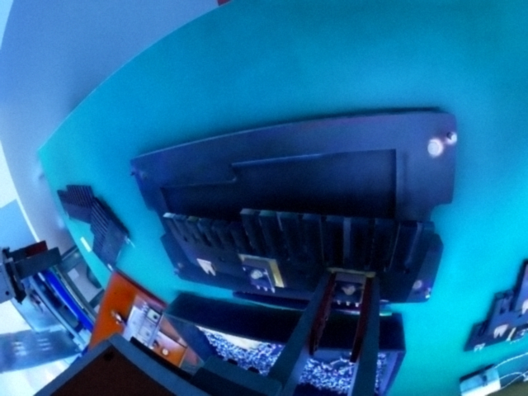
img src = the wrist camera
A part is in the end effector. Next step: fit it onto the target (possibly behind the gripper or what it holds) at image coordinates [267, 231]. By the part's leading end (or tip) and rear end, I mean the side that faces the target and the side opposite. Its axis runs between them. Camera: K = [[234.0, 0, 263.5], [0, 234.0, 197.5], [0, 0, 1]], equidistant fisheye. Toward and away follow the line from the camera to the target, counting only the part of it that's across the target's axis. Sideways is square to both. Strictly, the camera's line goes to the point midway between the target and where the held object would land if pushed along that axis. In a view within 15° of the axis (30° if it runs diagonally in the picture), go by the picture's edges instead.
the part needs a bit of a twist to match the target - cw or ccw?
ccw

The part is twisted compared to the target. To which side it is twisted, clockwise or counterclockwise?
Clockwise

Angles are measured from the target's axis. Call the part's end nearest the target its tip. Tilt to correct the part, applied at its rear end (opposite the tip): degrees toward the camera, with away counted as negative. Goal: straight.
11°

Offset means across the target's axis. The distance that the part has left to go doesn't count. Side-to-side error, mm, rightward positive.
12 mm

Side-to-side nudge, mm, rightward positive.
-12 mm
